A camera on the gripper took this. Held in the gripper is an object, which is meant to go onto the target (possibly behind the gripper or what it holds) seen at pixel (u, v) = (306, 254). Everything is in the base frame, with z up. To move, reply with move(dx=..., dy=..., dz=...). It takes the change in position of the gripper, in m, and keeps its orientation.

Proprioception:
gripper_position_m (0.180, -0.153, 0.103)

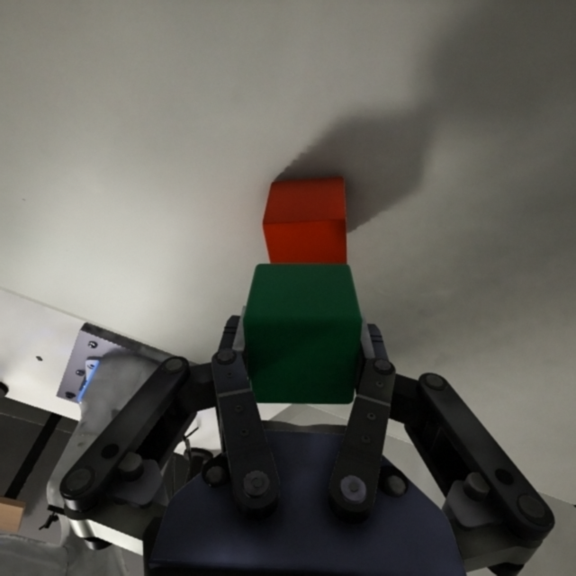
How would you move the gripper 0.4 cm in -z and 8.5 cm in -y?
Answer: move(dx=0.000, dy=-0.085, dz=-0.004)
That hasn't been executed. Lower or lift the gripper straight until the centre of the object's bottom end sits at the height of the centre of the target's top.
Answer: move(dx=0.000, dy=0.000, dz=-0.038)
